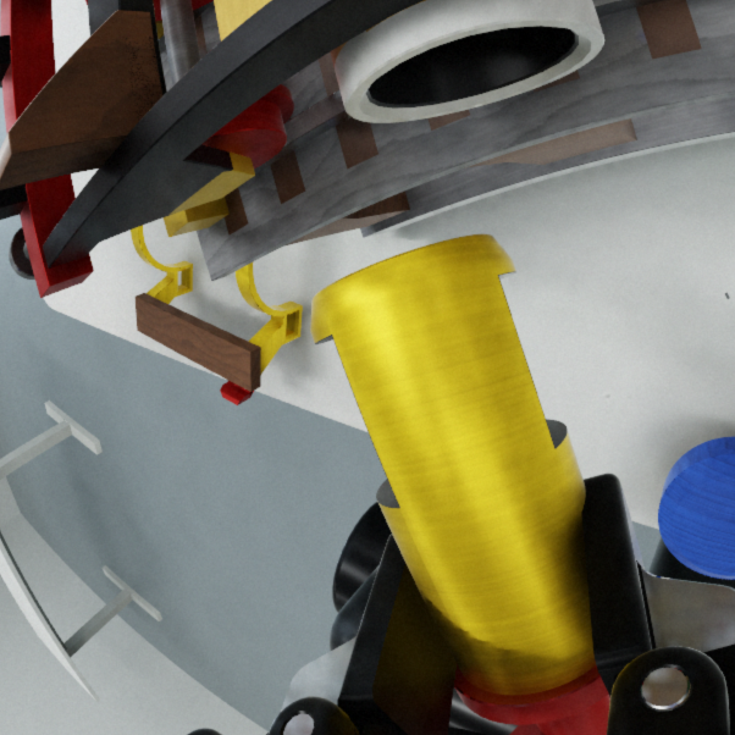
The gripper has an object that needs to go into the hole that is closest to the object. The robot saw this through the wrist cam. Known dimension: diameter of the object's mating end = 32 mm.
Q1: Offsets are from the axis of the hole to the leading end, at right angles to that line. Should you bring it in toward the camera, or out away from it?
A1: Out away from it

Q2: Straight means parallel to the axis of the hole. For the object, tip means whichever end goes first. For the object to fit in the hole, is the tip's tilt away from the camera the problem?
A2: Yes

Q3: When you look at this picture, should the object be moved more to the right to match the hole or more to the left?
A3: right

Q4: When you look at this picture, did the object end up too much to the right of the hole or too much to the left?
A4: left

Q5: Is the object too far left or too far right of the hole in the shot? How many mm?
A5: Left, 18.8 mm
